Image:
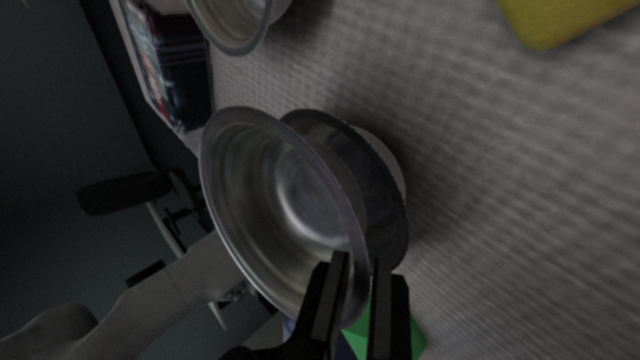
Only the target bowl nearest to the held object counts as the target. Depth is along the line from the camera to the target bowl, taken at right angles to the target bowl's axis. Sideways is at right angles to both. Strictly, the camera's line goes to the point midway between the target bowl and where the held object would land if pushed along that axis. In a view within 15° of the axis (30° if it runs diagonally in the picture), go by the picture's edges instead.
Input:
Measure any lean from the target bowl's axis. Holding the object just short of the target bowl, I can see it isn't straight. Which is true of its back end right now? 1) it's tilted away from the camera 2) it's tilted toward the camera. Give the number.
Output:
2
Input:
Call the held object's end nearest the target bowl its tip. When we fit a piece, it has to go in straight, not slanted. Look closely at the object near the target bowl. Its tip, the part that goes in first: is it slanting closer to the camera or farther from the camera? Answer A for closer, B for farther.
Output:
B
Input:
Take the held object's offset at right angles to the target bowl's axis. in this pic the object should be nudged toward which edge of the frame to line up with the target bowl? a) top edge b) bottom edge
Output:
b
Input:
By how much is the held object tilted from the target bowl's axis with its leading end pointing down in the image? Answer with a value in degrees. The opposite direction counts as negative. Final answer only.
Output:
1
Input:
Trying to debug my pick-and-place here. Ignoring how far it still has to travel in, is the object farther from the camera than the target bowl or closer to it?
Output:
Closer
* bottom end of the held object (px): (315, 195)
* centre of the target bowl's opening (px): (325, 198)
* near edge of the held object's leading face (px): (348, 172)
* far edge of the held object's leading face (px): (291, 212)
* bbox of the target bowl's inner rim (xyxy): [275, 120, 397, 267]
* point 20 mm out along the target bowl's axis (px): (305, 212)
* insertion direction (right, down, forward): [0.70, -0.43, 0.57]
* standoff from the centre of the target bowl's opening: 11 mm
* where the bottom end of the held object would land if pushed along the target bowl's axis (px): (327, 188)
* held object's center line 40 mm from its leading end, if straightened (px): (268, 227)
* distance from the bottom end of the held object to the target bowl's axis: 11 mm
